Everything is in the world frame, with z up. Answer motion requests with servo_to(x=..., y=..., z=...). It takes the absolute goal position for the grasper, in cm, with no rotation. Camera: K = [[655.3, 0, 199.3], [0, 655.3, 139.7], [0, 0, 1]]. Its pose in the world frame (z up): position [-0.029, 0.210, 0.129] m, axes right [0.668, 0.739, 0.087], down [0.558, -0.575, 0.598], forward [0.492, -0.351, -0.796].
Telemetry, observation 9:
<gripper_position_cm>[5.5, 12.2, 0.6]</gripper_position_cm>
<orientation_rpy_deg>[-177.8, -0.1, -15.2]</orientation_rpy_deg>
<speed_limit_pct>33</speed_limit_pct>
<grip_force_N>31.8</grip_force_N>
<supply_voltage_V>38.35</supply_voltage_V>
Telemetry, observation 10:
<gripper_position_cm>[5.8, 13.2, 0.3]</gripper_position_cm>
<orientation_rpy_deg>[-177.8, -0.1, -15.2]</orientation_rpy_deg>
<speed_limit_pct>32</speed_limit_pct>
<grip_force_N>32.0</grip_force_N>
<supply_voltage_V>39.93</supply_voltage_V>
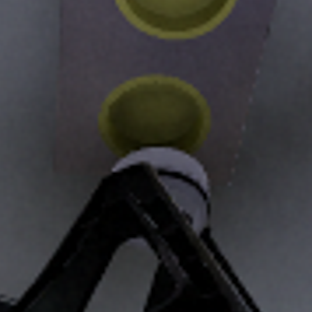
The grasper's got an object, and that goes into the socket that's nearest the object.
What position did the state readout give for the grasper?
[5.8, 13.2, 0.3]
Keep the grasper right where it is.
servo_to(x=5.8, y=13.2, z=0.3)
